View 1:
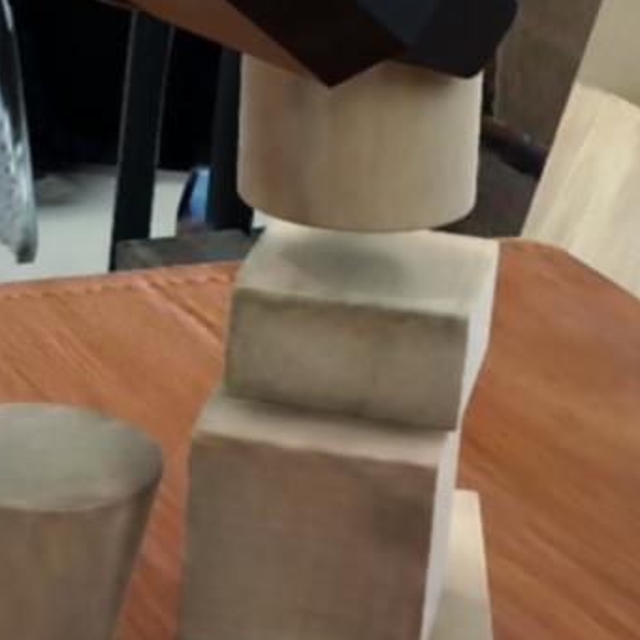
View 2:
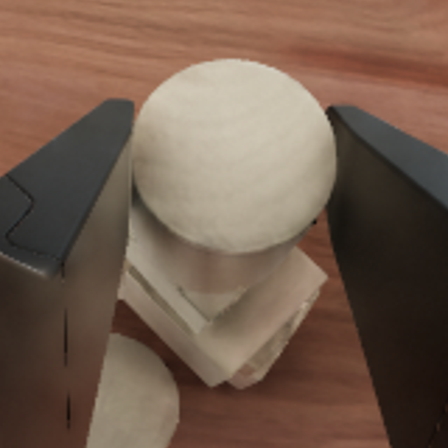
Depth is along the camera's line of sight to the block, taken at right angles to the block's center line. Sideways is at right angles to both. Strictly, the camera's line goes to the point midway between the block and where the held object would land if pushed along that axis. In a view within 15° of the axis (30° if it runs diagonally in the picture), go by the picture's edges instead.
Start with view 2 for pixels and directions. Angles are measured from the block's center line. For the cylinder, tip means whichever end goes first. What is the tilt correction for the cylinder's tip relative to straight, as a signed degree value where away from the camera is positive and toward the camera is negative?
-2°
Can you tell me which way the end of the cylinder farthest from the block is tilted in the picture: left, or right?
Left
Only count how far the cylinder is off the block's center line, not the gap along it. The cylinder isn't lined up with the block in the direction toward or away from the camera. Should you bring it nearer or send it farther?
Farther
